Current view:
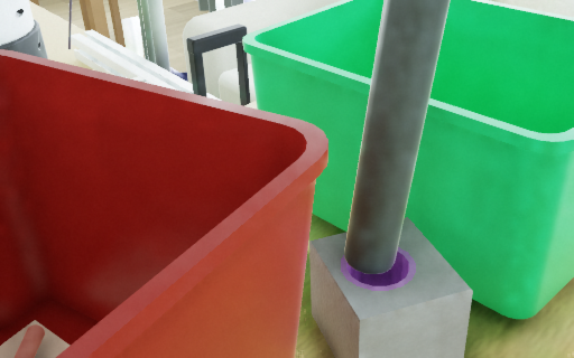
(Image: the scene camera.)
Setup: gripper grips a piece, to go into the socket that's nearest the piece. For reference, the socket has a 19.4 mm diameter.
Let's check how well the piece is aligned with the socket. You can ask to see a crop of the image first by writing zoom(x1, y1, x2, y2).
zoom(250, 90, 490, 330)
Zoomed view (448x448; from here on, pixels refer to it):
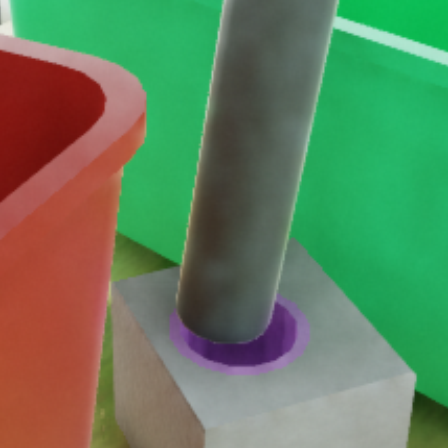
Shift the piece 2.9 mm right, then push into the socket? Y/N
No. Tilt the piece's tail end 6.9° left, pivoting on its leading end. Then make that move, and push it straight in.
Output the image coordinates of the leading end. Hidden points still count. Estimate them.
(221, 318)
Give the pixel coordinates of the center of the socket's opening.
(238, 327)
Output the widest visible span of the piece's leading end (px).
96 px
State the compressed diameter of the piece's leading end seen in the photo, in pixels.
57 px
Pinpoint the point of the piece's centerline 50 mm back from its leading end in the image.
(270, 52)
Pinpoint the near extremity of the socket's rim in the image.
(237, 366)
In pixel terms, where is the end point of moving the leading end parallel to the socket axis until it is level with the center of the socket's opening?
(221, 326)
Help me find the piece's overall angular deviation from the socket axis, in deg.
7.0°
